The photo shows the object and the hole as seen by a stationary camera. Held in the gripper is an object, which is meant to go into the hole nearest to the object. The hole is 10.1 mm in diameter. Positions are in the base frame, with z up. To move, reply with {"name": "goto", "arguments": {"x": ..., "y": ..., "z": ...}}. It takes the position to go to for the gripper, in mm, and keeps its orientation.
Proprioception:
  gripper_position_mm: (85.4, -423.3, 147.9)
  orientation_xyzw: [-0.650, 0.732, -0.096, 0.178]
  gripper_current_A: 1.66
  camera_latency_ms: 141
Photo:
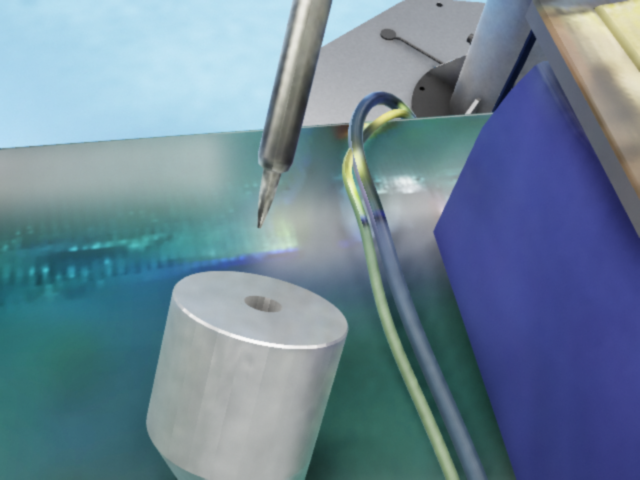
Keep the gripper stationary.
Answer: {"name": "goto", "arguments": {"x": 85.4, "y": -423.3, "z": 147.9}}
